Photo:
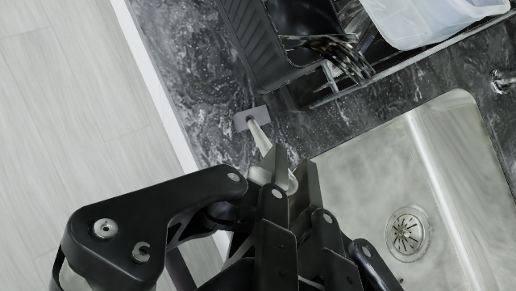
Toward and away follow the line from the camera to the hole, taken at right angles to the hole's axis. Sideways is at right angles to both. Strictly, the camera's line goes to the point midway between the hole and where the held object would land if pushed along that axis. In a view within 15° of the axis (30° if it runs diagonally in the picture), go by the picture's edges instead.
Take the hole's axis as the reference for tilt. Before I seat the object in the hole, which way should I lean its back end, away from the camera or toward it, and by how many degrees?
Away from the camera, by 18 degrees.

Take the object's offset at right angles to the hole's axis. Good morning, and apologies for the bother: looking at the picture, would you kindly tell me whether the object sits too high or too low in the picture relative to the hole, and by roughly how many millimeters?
Too low, by 4.9 mm

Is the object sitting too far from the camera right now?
No

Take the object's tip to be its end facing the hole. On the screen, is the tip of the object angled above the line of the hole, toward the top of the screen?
Yes

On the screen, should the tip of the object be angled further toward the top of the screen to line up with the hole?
No
